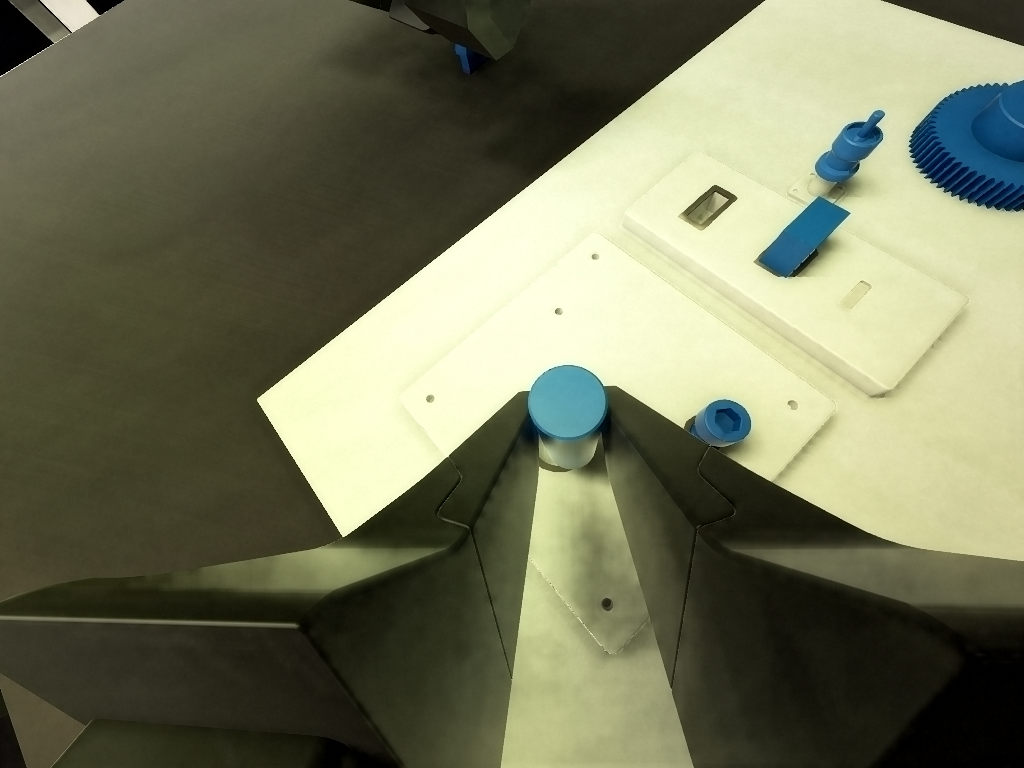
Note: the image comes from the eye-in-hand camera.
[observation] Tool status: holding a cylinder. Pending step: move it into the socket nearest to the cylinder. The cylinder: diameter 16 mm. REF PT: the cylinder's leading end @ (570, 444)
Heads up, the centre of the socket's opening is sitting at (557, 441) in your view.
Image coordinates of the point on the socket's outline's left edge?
(533, 441)
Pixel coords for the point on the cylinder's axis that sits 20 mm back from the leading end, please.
(569, 431)
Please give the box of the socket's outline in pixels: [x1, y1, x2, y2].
[533, 417, 582, 465]
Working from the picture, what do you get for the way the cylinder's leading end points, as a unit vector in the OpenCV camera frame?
[0.17, 0.34, 0.93]
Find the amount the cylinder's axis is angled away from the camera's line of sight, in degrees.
10
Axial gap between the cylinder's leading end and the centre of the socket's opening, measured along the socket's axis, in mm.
Can't tell exactly when looking along the axis: probably 0 to 14 mm. A look from the side would help.
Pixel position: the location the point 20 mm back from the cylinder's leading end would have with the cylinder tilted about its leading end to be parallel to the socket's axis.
(573, 431)
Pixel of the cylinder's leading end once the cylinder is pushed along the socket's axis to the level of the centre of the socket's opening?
(569, 448)
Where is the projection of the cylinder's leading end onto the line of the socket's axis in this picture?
(557, 436)
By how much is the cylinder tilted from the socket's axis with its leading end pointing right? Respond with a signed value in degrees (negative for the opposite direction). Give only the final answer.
3
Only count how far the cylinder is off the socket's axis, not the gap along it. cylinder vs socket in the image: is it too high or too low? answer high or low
low
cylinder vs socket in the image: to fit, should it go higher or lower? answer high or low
high
